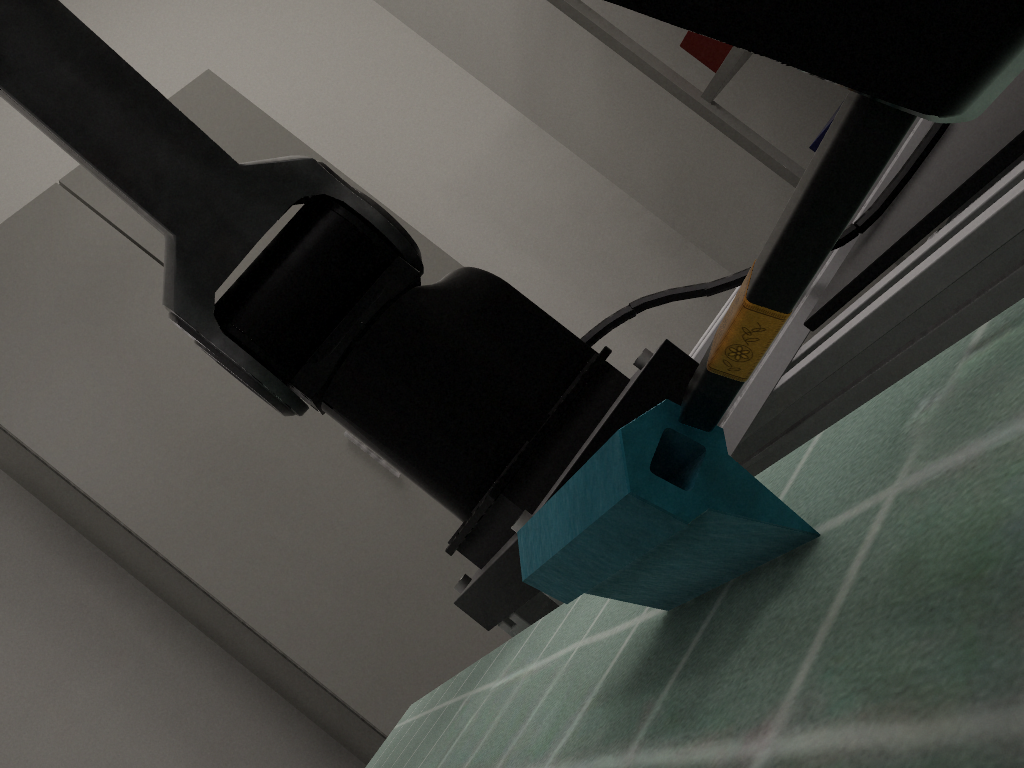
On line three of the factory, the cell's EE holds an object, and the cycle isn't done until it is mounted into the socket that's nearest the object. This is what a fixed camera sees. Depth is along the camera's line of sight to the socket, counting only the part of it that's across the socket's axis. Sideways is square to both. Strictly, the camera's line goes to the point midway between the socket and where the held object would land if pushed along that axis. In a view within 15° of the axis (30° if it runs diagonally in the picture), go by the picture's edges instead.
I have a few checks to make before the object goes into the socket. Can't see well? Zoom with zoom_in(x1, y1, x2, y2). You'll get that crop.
zoom_in(600, 300, 820, 520)
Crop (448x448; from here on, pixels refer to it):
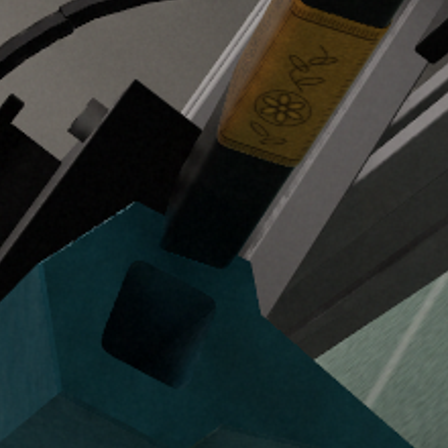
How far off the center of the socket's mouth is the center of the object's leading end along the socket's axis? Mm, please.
4.4 mm
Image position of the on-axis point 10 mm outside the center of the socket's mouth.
x=218, y=275
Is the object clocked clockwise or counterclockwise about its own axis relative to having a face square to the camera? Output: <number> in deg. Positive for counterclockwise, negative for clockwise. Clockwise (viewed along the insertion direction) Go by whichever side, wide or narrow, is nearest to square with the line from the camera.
13.9
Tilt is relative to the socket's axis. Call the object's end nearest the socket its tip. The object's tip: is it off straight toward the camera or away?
Away, by 7.8°.
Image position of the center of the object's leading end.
x=200, y=225
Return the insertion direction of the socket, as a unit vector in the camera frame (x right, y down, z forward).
[-0.26, 0.40, 0.88]
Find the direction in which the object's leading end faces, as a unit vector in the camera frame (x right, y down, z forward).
[-0.07, 0.42, 0.90]
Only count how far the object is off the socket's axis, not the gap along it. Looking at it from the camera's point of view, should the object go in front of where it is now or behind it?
front
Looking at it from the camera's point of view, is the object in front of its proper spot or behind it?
behind
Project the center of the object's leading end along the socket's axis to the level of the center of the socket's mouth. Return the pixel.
x=175, y=248
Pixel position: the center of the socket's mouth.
x=159, y=324
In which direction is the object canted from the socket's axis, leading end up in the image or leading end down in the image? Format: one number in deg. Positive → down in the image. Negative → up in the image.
7.9
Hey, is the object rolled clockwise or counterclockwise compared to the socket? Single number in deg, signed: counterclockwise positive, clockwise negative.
5.6
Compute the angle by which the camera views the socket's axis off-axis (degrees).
31.5°
